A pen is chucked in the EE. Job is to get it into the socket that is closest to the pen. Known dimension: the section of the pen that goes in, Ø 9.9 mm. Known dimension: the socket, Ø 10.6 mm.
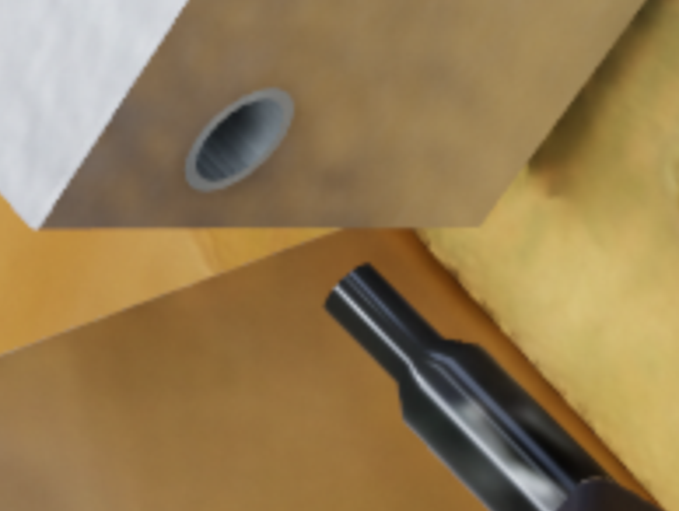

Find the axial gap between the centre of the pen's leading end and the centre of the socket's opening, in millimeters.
23.3 mm
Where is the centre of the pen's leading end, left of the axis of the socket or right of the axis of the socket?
left
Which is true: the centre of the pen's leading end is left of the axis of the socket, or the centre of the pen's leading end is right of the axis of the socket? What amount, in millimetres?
left, 2.0 mm
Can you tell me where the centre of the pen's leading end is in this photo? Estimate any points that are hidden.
[347, 286]
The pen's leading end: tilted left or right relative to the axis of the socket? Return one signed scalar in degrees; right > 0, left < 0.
-2
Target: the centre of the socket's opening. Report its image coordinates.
[239, 140]
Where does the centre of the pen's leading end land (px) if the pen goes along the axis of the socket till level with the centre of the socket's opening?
[199, 126]
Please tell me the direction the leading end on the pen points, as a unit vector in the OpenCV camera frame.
[-0.69, -0.67, 0.26]
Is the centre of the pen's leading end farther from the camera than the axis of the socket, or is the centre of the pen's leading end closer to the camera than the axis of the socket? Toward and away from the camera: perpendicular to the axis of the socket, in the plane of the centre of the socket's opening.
closer
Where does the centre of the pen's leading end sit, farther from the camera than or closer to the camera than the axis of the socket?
closer
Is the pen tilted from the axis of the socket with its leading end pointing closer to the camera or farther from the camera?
closer
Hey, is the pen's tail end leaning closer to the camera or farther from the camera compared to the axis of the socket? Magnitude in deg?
farther, 9°
